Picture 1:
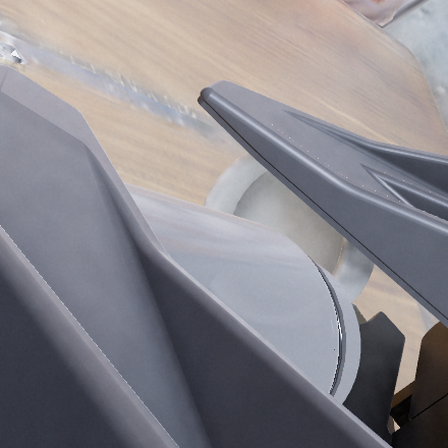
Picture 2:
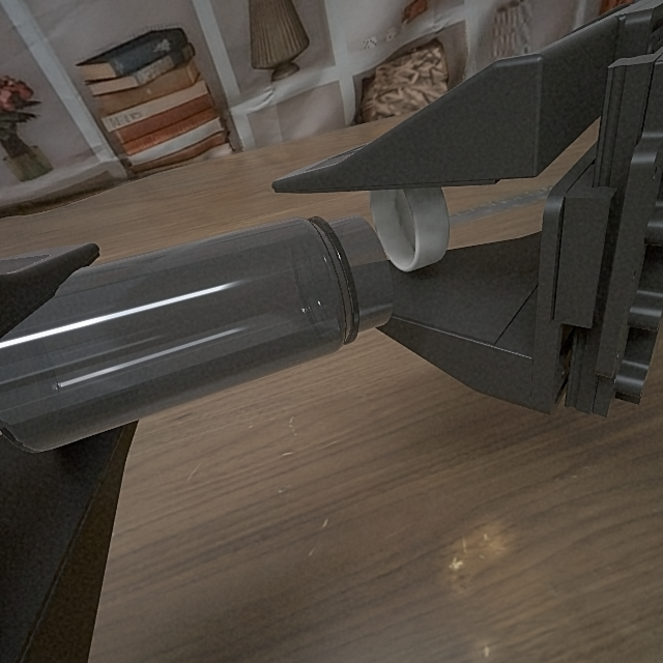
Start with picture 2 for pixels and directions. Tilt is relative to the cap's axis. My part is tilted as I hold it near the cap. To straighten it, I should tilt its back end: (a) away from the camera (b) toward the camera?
a

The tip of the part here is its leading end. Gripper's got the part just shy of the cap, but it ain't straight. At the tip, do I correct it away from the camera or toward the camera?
Toward

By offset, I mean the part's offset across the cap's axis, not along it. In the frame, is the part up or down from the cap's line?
It's down from the line in the frame.

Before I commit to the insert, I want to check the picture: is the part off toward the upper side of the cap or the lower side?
It's off toward the lower side in the picture.

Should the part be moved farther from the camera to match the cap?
Yes

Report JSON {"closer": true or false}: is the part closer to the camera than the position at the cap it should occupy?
{"closer": true}

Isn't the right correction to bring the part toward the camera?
No

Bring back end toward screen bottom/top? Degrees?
Toward screen bottom, 3°
